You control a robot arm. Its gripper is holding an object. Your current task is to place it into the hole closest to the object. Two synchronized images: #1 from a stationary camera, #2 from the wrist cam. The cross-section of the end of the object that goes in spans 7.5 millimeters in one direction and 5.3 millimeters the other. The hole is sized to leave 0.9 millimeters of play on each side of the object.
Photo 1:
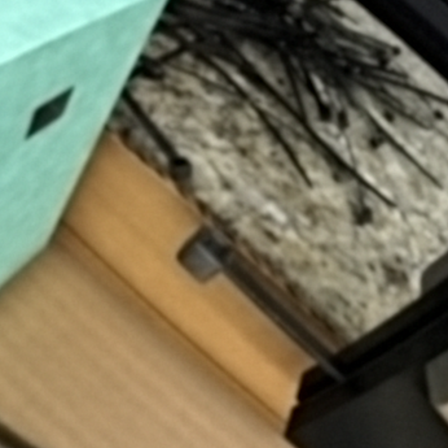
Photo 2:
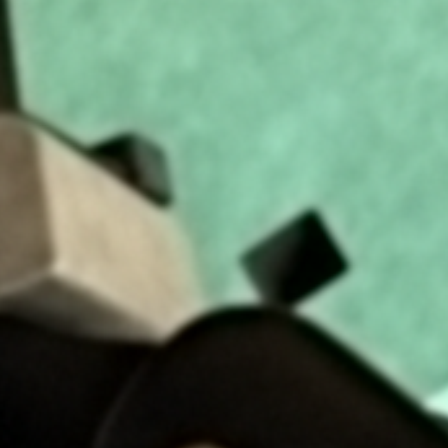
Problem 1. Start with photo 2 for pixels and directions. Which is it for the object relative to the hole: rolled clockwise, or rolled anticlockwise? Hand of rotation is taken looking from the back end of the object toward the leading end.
Clockwise
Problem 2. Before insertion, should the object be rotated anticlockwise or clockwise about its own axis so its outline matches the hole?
Anticlockwise
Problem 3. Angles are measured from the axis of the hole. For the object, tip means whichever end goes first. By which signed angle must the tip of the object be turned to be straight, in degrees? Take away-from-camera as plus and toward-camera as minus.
+3°
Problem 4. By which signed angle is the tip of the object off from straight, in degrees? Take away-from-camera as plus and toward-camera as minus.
-3°
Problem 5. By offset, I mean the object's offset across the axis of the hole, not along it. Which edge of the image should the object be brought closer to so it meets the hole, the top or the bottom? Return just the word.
bottom
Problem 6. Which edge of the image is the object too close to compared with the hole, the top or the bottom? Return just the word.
top
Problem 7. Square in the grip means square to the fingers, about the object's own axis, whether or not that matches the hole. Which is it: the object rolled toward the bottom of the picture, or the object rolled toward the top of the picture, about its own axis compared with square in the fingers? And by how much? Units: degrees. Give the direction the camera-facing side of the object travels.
0°
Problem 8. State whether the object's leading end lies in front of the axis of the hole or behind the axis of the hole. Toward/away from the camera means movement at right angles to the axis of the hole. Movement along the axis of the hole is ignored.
Behind
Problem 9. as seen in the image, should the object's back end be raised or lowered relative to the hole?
it should be lowered.
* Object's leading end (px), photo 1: [188, 237]
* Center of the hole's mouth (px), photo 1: [49, 112]
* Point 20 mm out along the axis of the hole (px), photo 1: [144, 192]
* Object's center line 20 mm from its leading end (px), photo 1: [278, 320]
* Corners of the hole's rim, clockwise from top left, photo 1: [35, 109], [74, 85], [62, 116], [25, 140]
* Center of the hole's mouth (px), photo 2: [294, 263]
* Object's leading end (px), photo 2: [141, 191]
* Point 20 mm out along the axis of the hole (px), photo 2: [215, 230]
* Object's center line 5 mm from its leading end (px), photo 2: [115, 176]
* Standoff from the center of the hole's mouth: 29.7 mm
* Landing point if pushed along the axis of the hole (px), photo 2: [266, 244]
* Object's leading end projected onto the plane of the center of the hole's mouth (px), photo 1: [51, 121]
